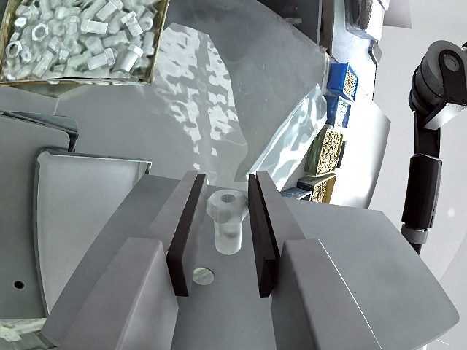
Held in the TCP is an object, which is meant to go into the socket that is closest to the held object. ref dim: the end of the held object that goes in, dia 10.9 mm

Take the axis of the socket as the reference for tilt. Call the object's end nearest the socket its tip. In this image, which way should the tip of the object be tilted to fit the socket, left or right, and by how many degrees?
Left, 10 degrees

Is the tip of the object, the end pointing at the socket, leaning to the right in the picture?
Yes

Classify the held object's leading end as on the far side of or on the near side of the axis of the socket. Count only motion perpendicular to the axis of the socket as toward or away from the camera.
Far side

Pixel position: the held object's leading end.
(228, 246)

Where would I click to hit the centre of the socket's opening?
(202, 275)

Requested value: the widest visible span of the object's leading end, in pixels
25 px

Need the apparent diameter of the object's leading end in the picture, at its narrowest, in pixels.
17 px

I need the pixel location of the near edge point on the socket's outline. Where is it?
(200, 284)

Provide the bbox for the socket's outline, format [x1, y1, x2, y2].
[191, 266, 214, 285]

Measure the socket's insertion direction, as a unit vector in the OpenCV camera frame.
[-0.19, 0.89, 0.42]

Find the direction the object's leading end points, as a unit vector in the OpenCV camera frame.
[-0.01, 0.90, 0.44]

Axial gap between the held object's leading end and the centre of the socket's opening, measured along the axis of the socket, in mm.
20.2 mm

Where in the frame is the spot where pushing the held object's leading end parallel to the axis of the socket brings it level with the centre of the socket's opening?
(221, 274)

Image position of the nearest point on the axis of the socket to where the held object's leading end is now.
(207, 247)
